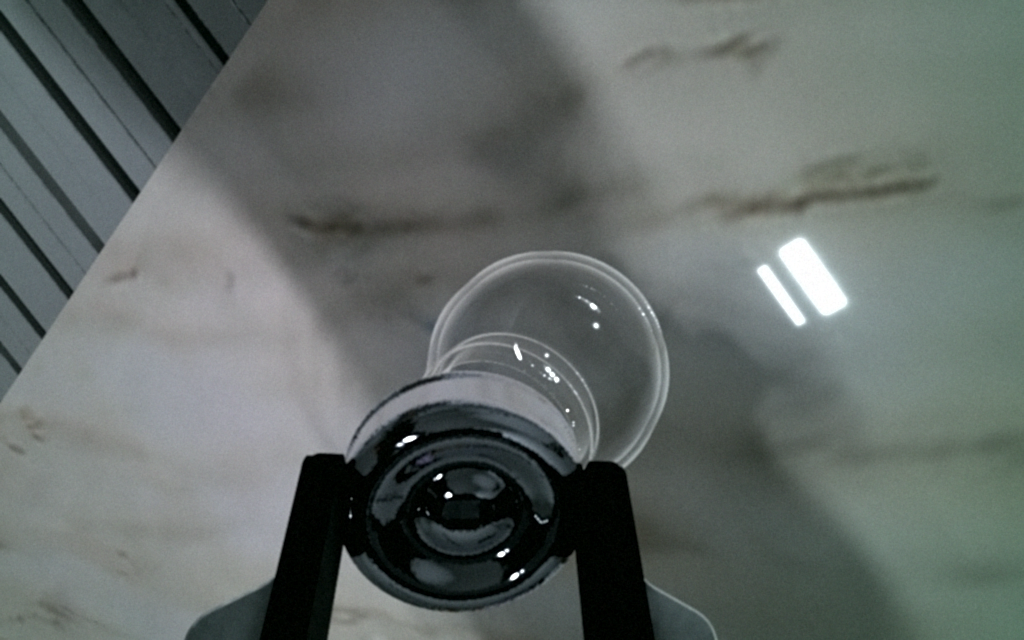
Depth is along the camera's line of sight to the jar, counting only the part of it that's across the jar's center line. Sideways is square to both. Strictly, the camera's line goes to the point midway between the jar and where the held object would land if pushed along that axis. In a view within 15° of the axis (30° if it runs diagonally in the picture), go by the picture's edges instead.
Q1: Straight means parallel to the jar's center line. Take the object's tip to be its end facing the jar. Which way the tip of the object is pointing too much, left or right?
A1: It points too much to the left.
